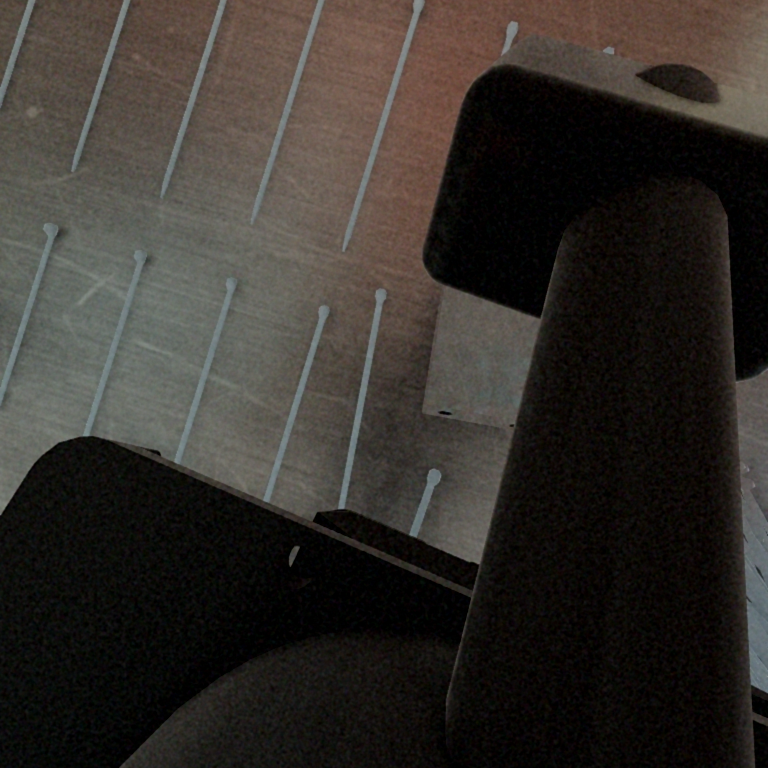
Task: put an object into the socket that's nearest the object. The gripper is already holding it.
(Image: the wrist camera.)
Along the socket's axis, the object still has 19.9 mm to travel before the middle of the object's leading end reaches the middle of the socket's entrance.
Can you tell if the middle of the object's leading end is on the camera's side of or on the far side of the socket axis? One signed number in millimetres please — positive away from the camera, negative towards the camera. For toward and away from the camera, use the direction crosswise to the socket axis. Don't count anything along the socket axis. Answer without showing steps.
5.9

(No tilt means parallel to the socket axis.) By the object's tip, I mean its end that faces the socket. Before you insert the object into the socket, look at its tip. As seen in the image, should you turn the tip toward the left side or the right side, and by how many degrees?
The left side, 11 degrees

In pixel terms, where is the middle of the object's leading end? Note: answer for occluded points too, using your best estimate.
x=436, y=469

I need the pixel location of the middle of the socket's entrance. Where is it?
x=445, y=413

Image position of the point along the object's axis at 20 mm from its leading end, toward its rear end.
x=417, y=523

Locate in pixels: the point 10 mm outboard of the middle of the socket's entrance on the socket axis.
x=441, y=440

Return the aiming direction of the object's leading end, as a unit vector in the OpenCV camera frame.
[0.37, -0.87, 0.32]

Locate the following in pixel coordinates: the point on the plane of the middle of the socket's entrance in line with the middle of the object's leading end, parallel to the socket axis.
x=444, y=416
